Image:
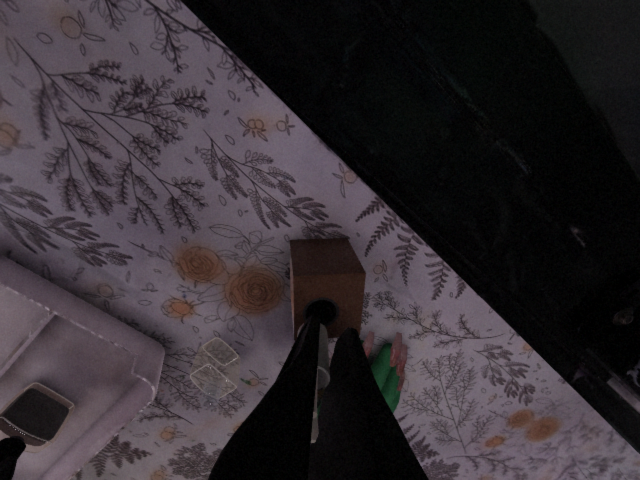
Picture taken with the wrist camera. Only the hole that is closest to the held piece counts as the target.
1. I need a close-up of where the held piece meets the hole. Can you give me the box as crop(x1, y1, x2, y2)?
crop(260, 260, 360, 360)
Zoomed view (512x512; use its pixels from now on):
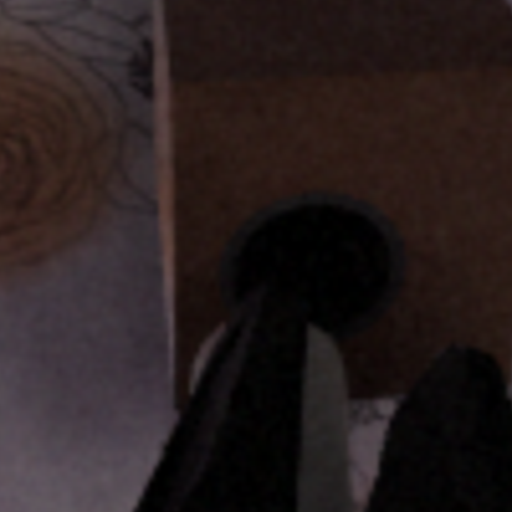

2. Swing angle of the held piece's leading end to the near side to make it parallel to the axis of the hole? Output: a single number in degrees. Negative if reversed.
2

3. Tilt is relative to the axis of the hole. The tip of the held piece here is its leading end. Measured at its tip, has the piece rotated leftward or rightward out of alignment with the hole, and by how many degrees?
Rightward, 6°

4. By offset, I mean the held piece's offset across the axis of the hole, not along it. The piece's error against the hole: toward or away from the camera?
Toward

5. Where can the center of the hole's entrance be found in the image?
(312, 271)

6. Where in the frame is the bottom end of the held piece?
(268, 370)

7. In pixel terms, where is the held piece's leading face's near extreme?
(256, 309)

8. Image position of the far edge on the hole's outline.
(324, 334)

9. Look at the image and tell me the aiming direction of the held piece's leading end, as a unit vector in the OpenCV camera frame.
[-0.02, -0.39, 0.92]

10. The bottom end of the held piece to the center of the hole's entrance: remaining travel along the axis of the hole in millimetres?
16 mm

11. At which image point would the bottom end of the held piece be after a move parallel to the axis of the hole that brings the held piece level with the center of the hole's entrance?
(252, 275)
